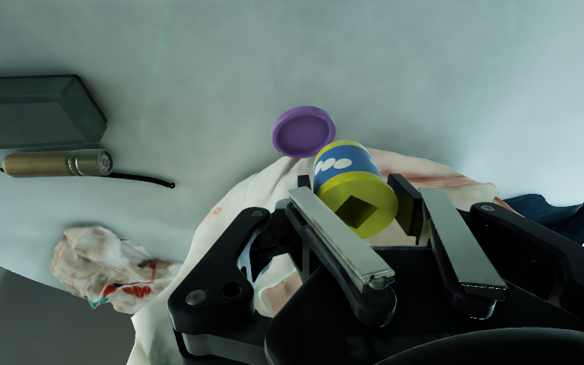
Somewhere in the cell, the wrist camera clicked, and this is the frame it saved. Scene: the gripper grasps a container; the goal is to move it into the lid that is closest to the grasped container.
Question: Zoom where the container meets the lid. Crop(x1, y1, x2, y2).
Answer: crop(220, 50, 470, 300)
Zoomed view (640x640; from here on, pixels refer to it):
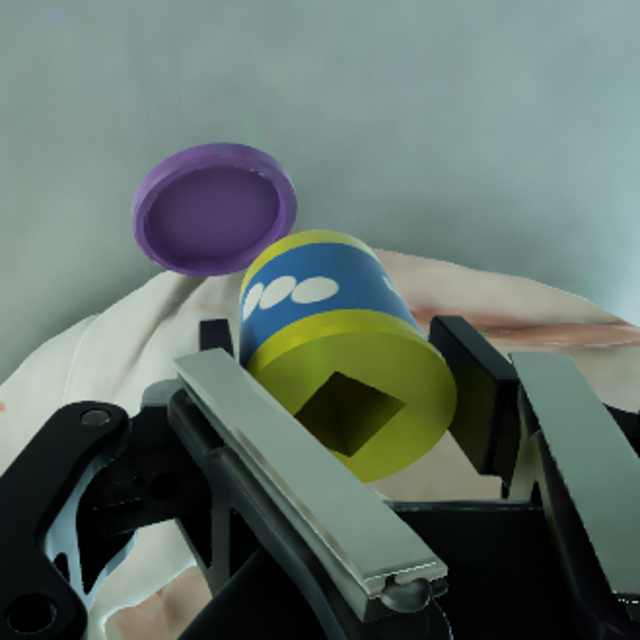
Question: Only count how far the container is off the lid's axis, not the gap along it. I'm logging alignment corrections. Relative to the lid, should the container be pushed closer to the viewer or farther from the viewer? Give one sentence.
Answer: It should be pushed farther from the viewer.
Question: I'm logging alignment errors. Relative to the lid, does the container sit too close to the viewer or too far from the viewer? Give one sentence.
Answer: It sits too close to the viewer.
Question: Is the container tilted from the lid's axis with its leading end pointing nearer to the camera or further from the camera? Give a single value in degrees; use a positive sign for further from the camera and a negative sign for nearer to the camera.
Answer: 15
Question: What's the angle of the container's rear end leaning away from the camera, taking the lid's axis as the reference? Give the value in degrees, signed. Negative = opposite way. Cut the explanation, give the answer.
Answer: -15
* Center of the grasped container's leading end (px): [310, 289]
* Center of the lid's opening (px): [215, 222]
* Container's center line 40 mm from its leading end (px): [337, 390]
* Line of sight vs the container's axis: 36 deg
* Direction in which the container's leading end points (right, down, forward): [-0.01, -0.62, 0.78]
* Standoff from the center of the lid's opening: 38 mm
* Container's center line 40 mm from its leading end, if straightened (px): [343, 416]
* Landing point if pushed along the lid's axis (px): [286, 196]
